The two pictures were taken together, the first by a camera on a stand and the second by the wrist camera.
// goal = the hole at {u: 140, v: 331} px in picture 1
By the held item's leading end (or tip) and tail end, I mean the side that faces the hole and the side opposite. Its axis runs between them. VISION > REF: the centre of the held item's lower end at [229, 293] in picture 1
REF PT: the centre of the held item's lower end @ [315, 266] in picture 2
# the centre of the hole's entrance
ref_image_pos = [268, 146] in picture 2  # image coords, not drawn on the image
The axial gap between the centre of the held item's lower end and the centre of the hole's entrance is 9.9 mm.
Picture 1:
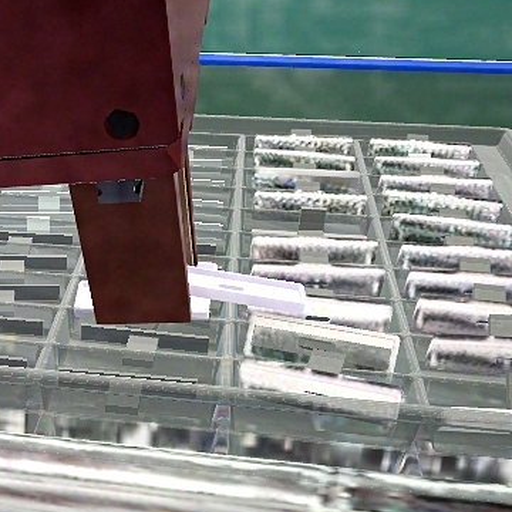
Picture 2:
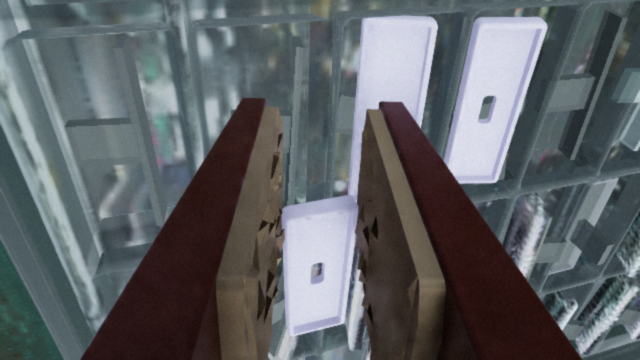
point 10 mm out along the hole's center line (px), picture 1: [143, 295]
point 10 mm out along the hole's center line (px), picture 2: [281, 180]
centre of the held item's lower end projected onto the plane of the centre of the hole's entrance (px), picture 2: [301, 231]
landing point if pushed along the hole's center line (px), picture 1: [225, 328]

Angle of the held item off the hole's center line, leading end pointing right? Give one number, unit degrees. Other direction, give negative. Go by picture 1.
-6

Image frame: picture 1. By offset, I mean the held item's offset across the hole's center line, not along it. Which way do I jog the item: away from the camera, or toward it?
toward

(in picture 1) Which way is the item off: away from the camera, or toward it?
away

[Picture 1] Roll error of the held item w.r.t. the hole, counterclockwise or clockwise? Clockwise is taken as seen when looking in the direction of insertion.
counterclockwise

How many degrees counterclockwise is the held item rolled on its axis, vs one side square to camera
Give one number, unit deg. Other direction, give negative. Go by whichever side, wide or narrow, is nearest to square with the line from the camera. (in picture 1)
6

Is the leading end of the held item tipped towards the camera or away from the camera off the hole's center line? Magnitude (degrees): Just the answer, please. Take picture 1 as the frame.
1° away

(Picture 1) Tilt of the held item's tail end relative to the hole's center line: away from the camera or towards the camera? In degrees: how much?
1° towards

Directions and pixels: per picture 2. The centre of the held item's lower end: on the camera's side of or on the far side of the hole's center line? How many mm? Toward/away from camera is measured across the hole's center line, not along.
21.8 mm to the far side

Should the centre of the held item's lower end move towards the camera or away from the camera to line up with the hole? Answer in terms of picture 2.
towards

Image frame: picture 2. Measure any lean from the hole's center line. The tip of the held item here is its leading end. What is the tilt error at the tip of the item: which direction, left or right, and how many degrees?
Right, 3°
